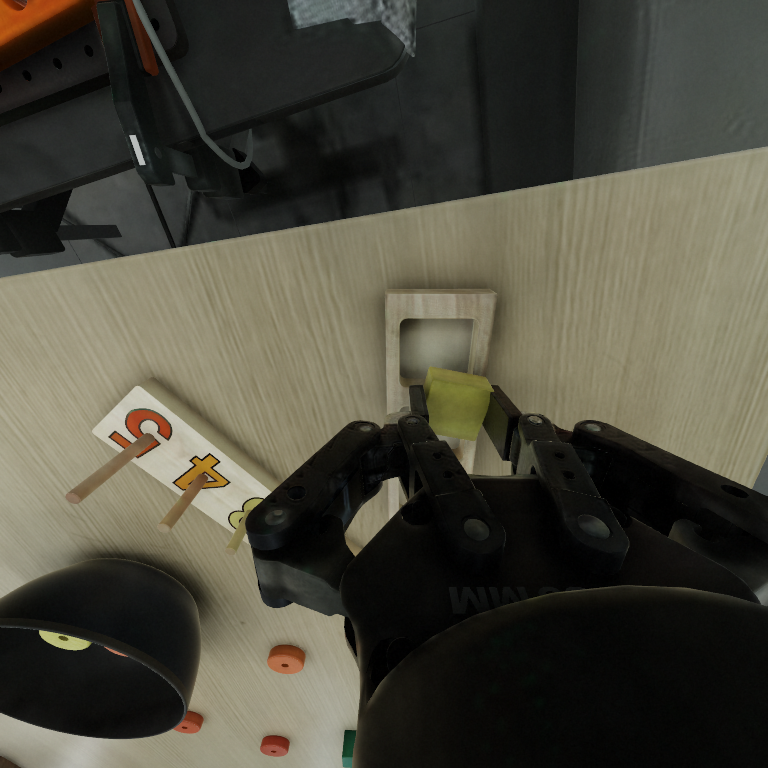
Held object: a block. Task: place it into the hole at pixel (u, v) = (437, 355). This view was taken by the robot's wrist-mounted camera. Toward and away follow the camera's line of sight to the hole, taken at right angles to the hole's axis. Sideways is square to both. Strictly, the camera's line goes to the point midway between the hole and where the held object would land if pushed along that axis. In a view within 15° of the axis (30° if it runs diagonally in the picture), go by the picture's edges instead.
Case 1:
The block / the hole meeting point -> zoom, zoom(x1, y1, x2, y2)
zoom(310, 270, 570, 530)
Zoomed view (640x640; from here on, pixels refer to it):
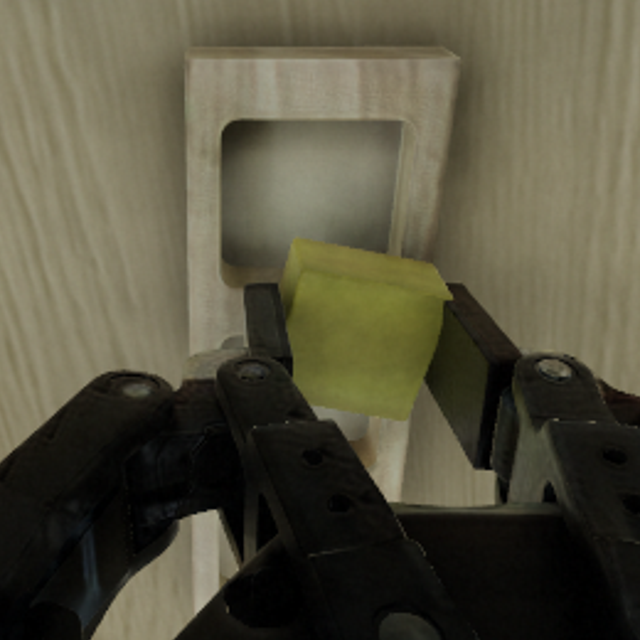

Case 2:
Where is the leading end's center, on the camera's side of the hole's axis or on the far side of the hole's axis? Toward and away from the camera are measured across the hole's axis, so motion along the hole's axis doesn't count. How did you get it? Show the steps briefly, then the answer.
Leading end at [343, 310], hole at [312, 209]
Gap along the axis ≈ 3.0 mm
Pushed straight in, it lands at [341, 303]
Its miss has a component of 98.9 px away from the camera
Scale that way ≈ 4.11 px/mm
Offset = 98.9 / 4.11 = 24.1 mm
So: Far side

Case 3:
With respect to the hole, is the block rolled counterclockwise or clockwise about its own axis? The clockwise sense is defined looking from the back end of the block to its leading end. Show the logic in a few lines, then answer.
Across its leading end, its midline runs from [275, 297] to [411, 323]
Matched to the hole, that would run from [273, 309] to [414, 310]
So it's rolled about 11° clockwise
So: Clockwise

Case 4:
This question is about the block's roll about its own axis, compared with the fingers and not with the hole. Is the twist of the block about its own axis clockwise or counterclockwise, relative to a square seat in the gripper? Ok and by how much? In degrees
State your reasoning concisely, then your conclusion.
Across its leading end, its midline runs from [275, 297] to [411, 323]
Square in the fingers, that would run from [273, 310] to [414, 309]
So it's rolled about 12° clockwise
So: Clockwise, 12°

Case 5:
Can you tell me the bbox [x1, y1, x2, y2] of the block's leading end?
[258, 234, 434, 379]

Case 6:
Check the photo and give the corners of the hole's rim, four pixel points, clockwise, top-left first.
[220, 119], [418, 119], [396, 291], [217, 289]

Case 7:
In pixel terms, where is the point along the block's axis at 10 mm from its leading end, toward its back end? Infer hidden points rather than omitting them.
[351, 332]
